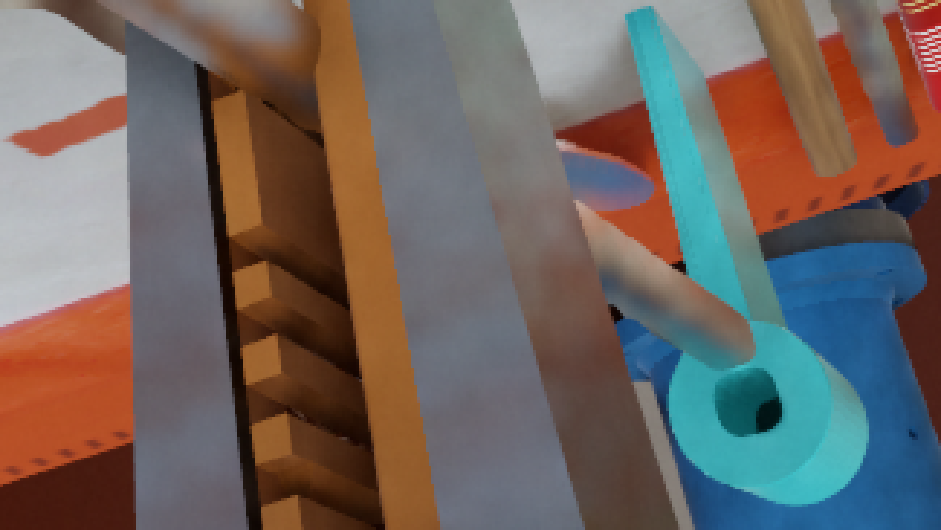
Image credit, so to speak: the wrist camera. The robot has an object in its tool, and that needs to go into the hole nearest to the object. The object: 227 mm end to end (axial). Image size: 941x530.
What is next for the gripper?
Tilt the object's rear end 2° right, pivoting on its leading end. Shift the object 3 mm left and 3 mm down in the image. Then guide it straight in.
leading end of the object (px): [730, 343]
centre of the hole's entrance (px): [747, 402]
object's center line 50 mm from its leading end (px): [563, 235]
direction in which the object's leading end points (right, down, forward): [0.39, 0.31, 0.87]
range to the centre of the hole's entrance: 20.0 cm
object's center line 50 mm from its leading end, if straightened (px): [591, 242]
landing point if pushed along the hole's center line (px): [770, 372]
